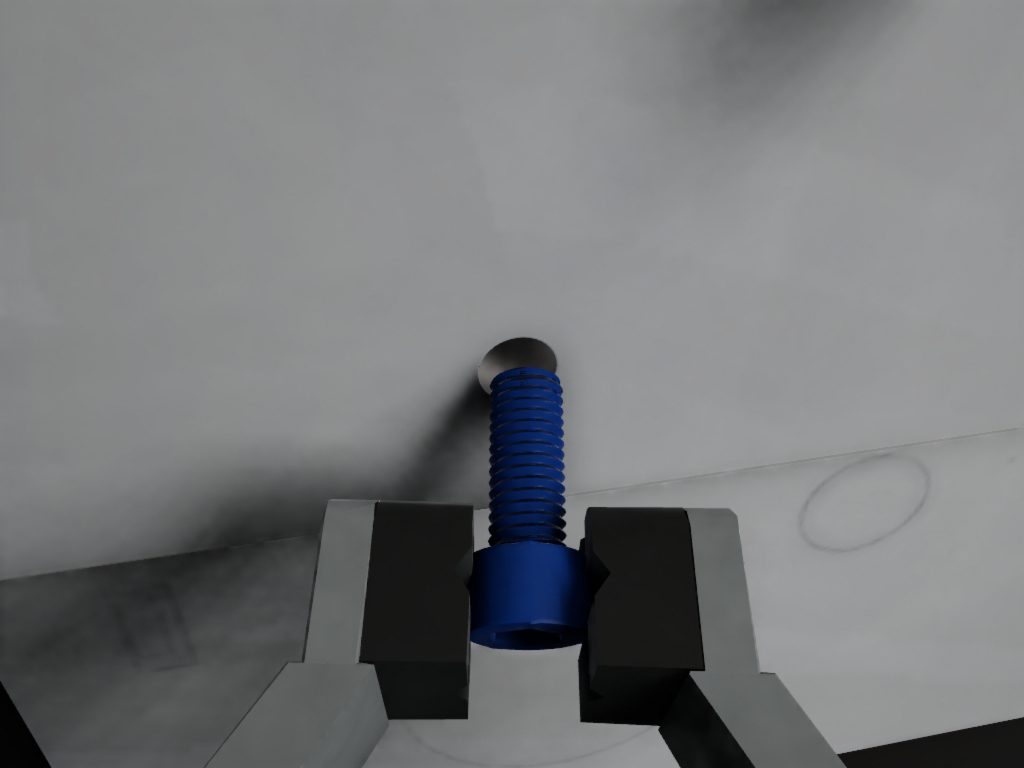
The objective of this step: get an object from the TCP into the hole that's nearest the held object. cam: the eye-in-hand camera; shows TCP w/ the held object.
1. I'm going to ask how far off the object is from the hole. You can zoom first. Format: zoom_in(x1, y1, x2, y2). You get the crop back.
zoom_in(300, 260, 780, 740)
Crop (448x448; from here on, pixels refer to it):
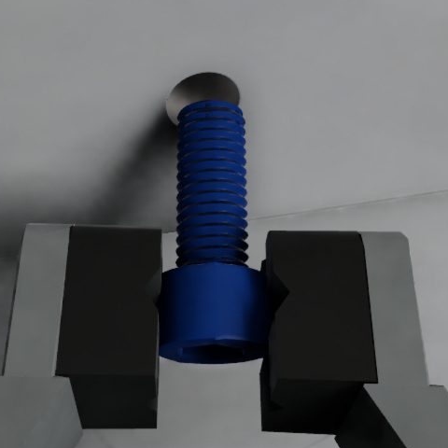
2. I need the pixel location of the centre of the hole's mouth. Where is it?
[203, 103]
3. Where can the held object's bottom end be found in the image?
[211, 115]
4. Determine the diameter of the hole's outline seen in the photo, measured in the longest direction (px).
72 px
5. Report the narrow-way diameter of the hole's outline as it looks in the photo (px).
55 px
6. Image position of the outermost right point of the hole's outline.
[238, 91]
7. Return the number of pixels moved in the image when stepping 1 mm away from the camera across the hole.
6.2
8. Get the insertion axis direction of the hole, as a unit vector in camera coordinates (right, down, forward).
[-0.20, -0.62, 0.76]
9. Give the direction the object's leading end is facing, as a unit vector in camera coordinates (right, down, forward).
[0.00, -0.89, 0.45]
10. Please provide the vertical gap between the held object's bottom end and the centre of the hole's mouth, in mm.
2.9 mm
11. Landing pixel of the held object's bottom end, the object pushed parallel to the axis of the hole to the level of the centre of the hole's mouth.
[206, 100]
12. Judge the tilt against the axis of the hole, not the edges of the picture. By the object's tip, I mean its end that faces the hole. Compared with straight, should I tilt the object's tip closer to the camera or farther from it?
Farther from the camera.
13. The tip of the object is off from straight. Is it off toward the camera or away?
toward
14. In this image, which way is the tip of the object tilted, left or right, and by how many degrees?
Right, 16 degrees
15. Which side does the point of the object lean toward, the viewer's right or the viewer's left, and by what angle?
The viewer's right, 16°
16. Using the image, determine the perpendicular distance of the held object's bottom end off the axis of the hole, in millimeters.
0.5 mm
